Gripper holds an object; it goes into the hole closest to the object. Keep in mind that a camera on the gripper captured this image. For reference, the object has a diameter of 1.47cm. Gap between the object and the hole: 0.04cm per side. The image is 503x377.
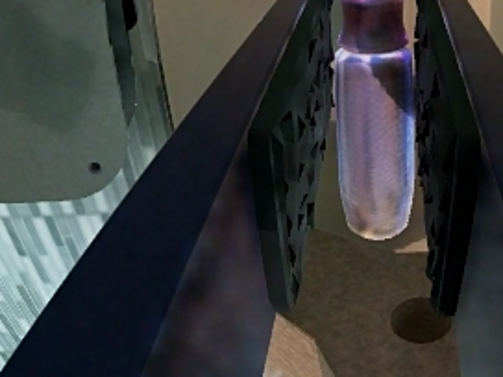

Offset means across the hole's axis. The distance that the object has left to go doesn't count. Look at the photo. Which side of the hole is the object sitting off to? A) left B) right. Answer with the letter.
A
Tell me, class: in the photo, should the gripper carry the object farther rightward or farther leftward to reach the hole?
It should carry it farther rightward.
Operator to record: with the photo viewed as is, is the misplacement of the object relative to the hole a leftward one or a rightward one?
Leftward
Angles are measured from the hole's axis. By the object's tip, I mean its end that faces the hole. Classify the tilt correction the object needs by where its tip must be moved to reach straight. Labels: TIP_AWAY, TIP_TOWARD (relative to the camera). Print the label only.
TIP_AWAY
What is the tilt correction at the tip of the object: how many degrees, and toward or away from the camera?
7° away from the camera
